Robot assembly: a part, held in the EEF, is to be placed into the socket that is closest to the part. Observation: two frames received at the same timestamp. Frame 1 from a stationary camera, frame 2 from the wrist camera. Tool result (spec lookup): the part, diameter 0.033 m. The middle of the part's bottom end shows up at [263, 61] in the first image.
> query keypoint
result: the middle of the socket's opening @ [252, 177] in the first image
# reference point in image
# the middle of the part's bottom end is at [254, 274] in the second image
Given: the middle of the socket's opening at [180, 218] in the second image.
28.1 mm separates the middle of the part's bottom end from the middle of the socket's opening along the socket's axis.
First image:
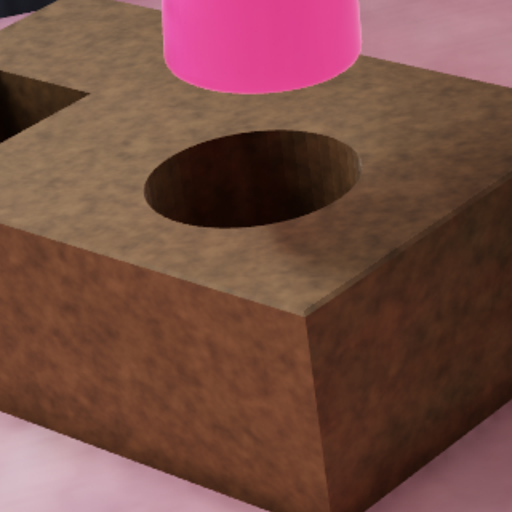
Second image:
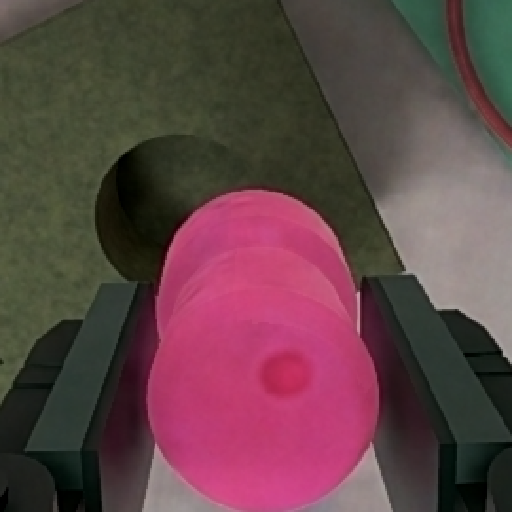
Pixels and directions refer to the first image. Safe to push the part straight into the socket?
Not yet. Tilt the part's tail end 4 deg to the left and 2 deg toward the viewer, pivoting on its leading end. Move the part 4.5 mm to the left and 14.9 mm away from the viewer. Then push it straight in.
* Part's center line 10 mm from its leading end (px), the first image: [260, 4]
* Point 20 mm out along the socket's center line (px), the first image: [238, 74]
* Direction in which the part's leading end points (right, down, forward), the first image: [0.07, 0.91, 0.41]
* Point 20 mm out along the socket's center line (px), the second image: [173, 253]
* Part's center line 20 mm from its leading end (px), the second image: [257, 319]
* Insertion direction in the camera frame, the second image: [0.00, -0.19, 0.98]
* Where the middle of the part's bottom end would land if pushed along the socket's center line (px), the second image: [250, 222]
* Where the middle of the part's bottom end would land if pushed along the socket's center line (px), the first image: [283, 211]
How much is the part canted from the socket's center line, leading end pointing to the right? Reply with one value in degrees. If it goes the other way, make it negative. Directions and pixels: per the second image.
1
